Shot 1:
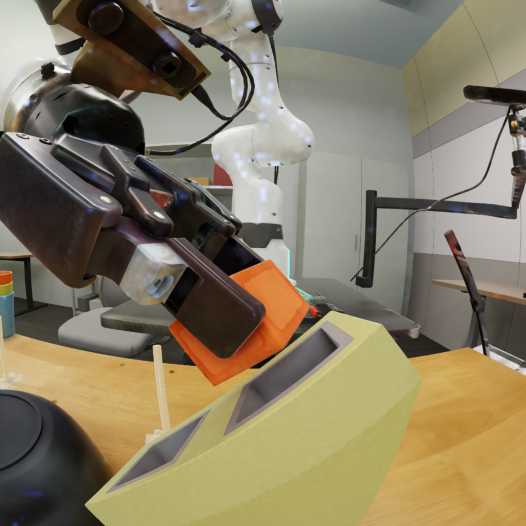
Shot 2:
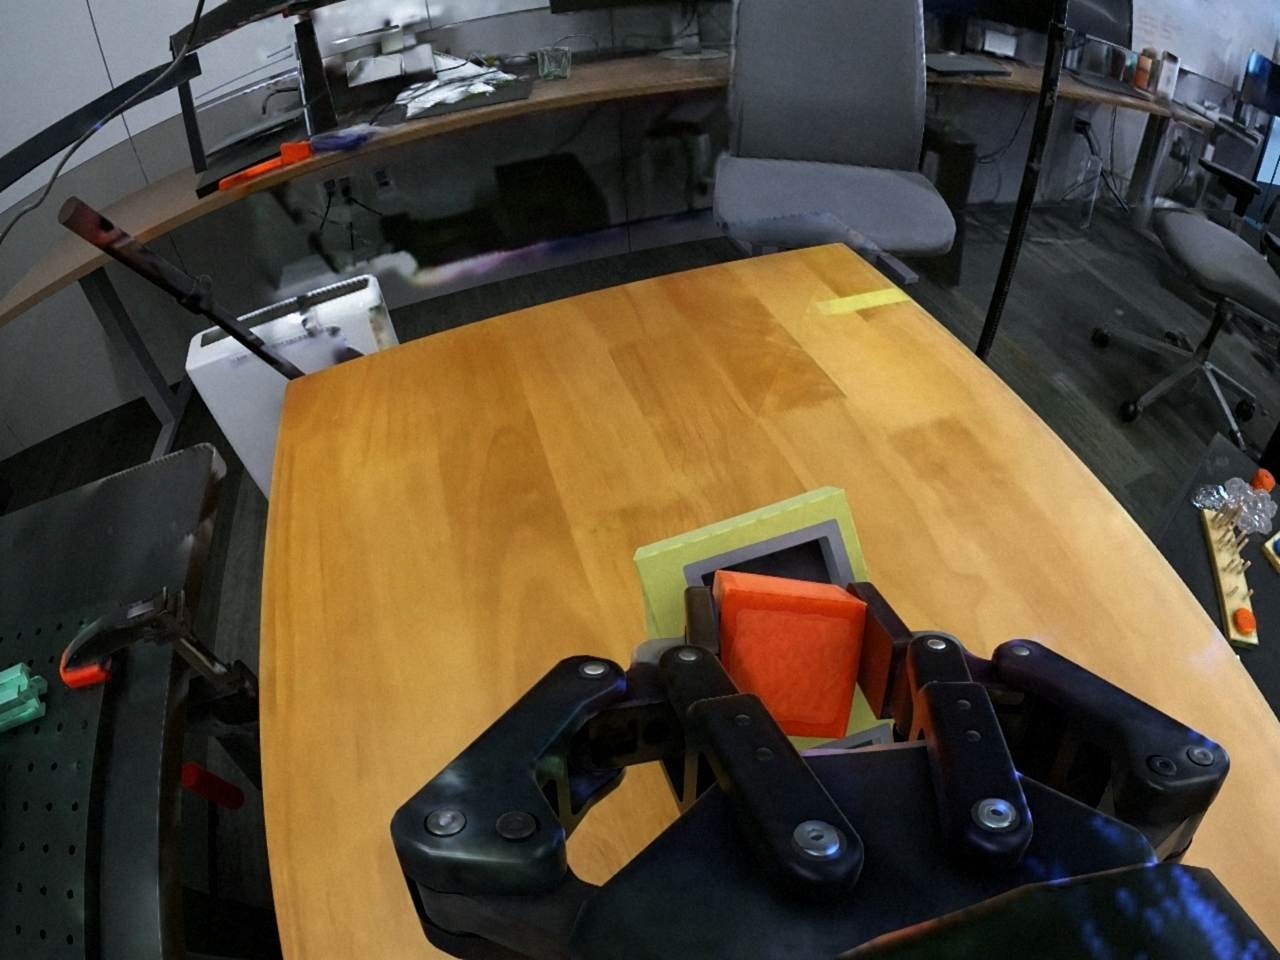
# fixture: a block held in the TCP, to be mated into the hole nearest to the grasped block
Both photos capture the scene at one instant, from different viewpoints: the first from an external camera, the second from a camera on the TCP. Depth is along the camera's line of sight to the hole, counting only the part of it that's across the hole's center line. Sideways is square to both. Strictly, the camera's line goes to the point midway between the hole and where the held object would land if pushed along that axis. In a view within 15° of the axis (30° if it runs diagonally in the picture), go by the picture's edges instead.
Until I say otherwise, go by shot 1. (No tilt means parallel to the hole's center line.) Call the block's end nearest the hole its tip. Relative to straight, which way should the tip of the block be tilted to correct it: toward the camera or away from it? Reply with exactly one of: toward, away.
toward
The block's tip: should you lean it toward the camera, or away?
toward
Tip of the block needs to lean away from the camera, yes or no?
No
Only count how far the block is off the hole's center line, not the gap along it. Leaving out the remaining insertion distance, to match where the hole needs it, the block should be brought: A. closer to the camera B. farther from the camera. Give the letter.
A
